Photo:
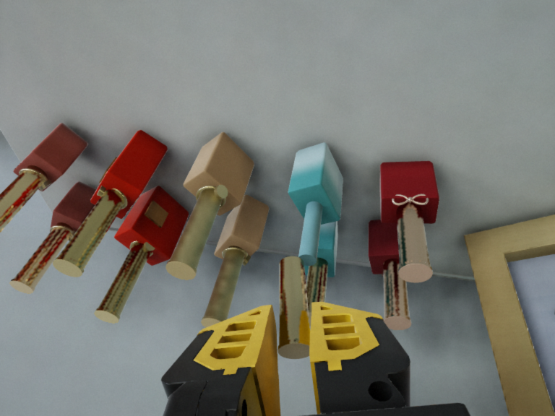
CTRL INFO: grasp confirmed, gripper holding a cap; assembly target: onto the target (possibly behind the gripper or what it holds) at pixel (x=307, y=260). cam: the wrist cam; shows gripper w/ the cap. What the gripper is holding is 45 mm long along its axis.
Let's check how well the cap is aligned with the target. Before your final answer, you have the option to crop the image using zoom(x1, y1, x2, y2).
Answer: zoom(240, 230, 350, 340)
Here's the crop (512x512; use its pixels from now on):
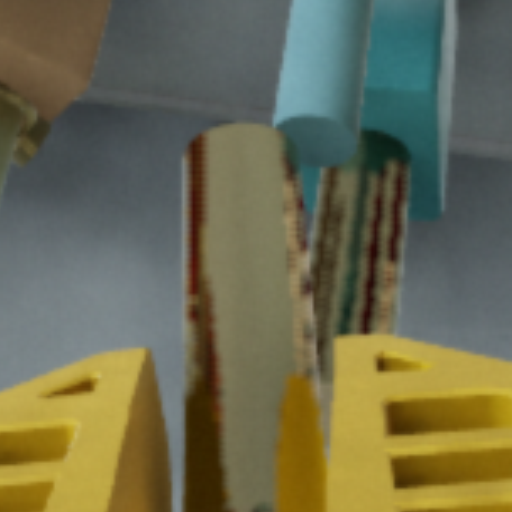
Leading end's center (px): [241, 158]
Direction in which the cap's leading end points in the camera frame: [-0.01, -0.71, 0.71]
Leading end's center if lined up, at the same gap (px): [310, 165]
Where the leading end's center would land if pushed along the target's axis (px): [245, 135]
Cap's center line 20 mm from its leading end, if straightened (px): [213, 321]

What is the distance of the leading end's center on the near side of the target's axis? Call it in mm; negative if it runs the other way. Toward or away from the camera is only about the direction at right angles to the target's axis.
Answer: -0.9

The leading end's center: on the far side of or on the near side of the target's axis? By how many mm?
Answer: 0.9 mm to the far side

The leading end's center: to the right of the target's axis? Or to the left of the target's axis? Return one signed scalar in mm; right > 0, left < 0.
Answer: -7.3

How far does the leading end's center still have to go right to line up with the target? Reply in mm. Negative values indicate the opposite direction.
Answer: +7.3

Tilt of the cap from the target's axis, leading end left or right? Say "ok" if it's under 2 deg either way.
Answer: Left

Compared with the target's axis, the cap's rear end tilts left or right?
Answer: Right
